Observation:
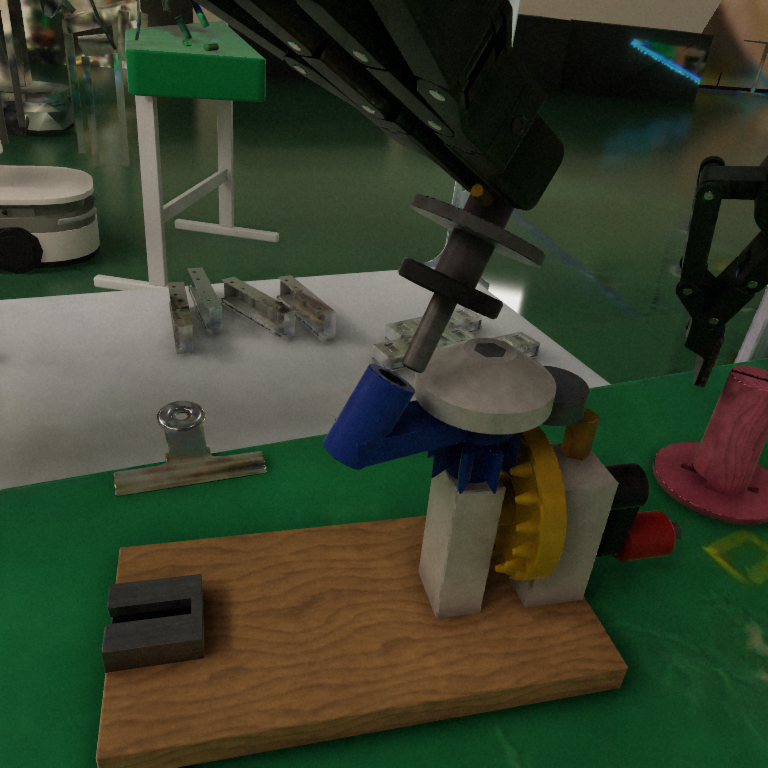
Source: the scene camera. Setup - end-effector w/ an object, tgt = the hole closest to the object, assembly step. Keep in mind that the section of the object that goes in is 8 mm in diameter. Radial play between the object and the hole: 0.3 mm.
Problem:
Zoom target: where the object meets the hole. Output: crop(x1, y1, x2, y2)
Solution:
crop(330, 260, 480, 410)
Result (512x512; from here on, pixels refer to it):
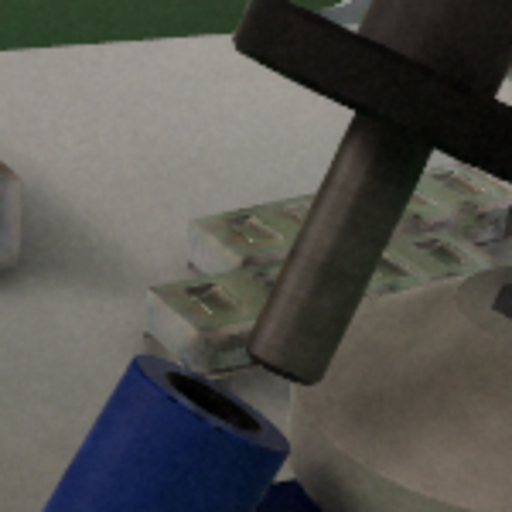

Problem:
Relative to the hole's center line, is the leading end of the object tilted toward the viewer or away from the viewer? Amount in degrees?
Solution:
Toward, 3°

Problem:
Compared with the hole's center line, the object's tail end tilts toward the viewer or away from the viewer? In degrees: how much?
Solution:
Away, 3°

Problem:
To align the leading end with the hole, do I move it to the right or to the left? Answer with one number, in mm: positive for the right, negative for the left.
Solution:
-3.8

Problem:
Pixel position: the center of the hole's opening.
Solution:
(213, 403)

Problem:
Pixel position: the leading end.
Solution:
(279, 370)

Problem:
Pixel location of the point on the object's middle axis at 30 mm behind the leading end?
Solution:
(421, 75)

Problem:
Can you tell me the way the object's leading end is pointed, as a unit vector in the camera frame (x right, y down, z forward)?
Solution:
[-0.42, 0.89, 0.18]

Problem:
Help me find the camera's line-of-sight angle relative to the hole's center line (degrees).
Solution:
77°

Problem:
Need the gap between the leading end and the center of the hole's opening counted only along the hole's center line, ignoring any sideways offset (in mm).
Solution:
5.1 mm

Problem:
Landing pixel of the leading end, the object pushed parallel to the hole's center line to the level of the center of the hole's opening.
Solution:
(252, 417)
